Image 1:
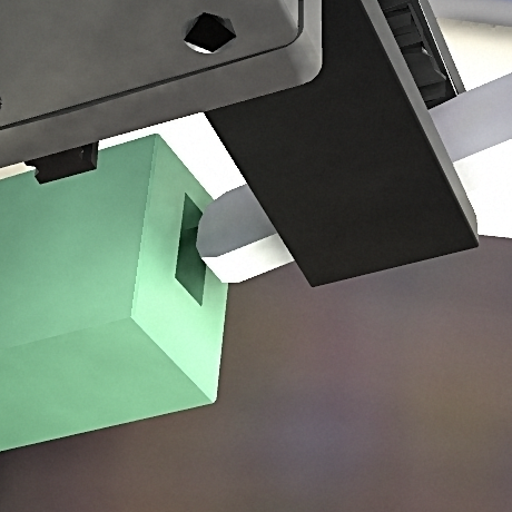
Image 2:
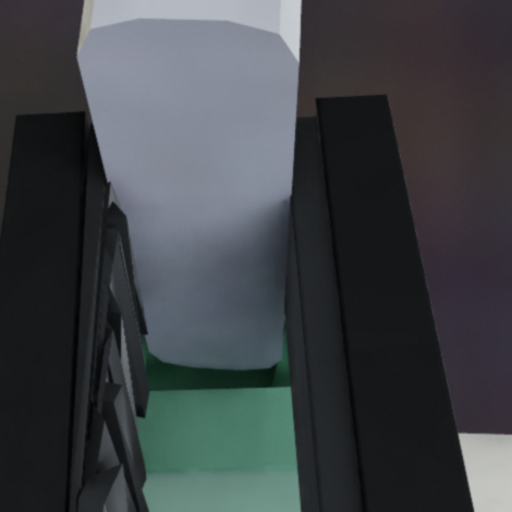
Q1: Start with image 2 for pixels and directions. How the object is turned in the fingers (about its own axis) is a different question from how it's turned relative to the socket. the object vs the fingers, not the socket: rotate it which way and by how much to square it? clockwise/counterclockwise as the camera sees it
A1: counterclockwise, 6°

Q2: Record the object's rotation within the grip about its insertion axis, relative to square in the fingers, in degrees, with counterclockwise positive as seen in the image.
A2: -6°

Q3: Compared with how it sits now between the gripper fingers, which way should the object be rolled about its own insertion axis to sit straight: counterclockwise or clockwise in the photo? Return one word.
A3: counterclockwise

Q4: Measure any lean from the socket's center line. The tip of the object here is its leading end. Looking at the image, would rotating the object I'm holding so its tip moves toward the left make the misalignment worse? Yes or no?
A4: No

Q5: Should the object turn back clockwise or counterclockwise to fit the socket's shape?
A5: counterclockwise

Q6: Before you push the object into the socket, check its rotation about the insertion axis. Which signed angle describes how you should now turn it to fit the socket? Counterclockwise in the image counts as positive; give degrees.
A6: +7°

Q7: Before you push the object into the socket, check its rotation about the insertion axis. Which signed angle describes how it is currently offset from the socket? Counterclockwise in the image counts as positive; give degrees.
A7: -7°

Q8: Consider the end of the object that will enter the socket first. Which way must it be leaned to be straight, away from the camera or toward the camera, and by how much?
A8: Toward the camera, 5°

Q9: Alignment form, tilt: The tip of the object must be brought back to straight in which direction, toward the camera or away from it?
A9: The tip must be brought back 5° toward the camera.
